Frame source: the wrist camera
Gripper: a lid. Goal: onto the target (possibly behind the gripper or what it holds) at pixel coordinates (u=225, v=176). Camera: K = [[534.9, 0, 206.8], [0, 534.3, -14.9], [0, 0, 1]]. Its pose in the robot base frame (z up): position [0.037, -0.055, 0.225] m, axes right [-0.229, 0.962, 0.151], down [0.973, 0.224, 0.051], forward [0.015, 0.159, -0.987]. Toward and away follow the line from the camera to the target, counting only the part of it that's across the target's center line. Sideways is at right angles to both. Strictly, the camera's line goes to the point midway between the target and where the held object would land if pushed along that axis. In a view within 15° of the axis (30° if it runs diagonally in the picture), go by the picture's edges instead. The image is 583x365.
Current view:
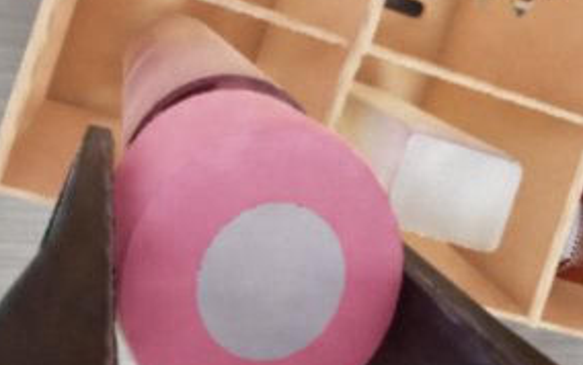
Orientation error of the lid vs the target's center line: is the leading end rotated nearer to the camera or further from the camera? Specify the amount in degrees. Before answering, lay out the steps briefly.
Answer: If it were straight, the lid would be seen about 28° from end-on
It's seen about 27° from end-on
Its back end leans 28 - 27 = 1° nearer to the camera, so its leading end points further from the camera
So: Further, 1°

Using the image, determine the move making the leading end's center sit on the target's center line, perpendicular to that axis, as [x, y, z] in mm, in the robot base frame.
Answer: [-3.1, 0.4, 0.0]

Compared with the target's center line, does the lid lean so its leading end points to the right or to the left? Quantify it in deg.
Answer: Left, 5°

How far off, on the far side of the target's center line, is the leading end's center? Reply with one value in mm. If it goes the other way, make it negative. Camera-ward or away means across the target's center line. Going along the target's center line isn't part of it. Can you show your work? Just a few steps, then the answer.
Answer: Leading end at [227, 209], target at [225, 176]
Gap along the axis ≈ 7.8 mm
Pushed straight on, it lands at [220, 190]
Its miss has a component of 10.8 px further from the camera
Scale that way ≈ 4.79 px/mm
Offset = 10.8 / 4.79 = 2.3 mm
So: 2.3

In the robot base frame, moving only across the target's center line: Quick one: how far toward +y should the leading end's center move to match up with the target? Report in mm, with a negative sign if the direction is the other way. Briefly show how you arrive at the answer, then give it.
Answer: Move to the right ≈ 2.1 mm, along [-0.59, 0.81, 0.00]
Move further from the camera ≈ -2.2 mm, along [0.81, 0.59, 0.00]
y: 2.1 × 0.81 + -2.2 × 0.59 = 0.4 mm
So: 0.4

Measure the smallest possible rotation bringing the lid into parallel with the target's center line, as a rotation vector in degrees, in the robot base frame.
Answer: [3, 4, 0]

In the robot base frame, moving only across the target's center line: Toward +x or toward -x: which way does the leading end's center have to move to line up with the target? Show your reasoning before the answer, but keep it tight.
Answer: Move to the right ≈ 2.1 mm, along [-0.59, 0.81, 0.00]
Move further from the camera ≈ -2.2 mm, along [0.81, 0.59, 0.00]
x: 2.1 × -0.59 + -2.2 × 0.81 = -3.0 mm
So: -x

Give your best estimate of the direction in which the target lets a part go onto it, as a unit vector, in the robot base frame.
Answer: [0.00, 0.00, -1.00]

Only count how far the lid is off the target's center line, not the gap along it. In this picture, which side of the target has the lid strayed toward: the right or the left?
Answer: It has strayed toward the left.

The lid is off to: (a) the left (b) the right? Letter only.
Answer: a

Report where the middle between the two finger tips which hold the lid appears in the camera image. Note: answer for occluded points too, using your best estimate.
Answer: [241, 157]

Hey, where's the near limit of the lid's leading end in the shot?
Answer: [180, 101]

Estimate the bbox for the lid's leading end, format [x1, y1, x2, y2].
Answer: [106, 89, 337, 330]

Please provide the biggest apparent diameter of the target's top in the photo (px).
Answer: 210 px

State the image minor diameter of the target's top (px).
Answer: 197 px

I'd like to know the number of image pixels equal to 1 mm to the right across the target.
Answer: 5.0

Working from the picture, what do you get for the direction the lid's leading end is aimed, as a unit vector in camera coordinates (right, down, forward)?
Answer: [-0.22, 0.00, 0.98]

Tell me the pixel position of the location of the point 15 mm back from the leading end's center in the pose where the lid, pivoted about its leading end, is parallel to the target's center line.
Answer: [245, 253]
